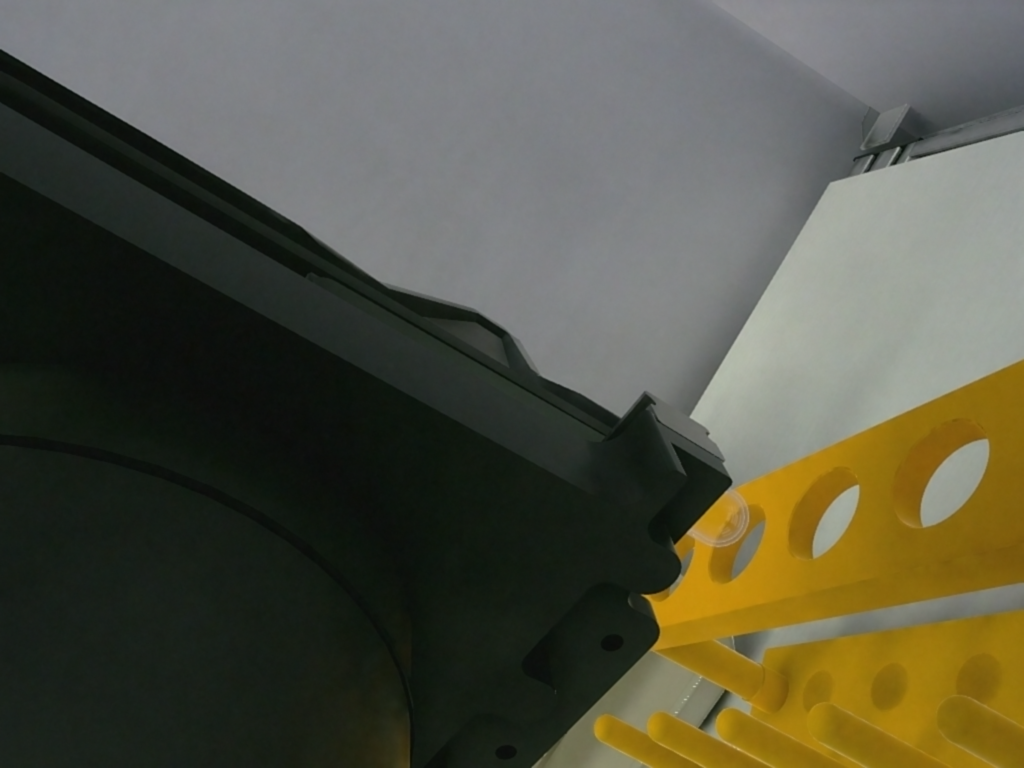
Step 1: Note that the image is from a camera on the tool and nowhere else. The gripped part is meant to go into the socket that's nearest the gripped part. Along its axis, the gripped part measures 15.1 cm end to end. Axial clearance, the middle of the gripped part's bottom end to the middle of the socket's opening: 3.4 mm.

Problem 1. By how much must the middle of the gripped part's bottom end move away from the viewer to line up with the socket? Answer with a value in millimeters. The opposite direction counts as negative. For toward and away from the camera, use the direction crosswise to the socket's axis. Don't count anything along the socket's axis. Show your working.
Leading end at (739, 527), socket at (735, 542)
Gap along the axis ≈ 3.4 mm
Pushed straight in, it lands at (750, 534)
Its miss has a component of 8.7 px toward the viewer
Scale that way ≈ 1.89 px/mm
Offset = 8.7 / 1.89 = 4.6 mm
So: +4.6
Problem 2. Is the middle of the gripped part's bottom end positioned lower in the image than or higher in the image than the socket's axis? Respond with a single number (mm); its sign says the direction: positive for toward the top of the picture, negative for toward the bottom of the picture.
+3.6
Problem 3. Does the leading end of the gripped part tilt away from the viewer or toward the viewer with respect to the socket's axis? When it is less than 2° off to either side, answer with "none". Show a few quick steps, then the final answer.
If it were straight, the gripped part would be seen about 64° from end-on
It's seen about 52° from end-on
Its tail end leans 64 - 52 = 12° toward the viewer, so its leading end points away from the viewer
So: away
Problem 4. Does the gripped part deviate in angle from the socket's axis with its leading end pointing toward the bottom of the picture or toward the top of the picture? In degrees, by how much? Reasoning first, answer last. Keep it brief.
Leading end at (739, 527)
10 mm back along its center line: (709, 510)
If it were straight, that would be at (705, 508)
The difference has a component of 0.2 px toward the bottom of the picture
At about 4.12 px/mm, that's 0.2 / 4.12 = 0.0 mm
Its tail end leans asin(0.0 / 10) = 0° that way
So: 0°
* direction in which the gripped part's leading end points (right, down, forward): [0.81, 0.47, 0.34]
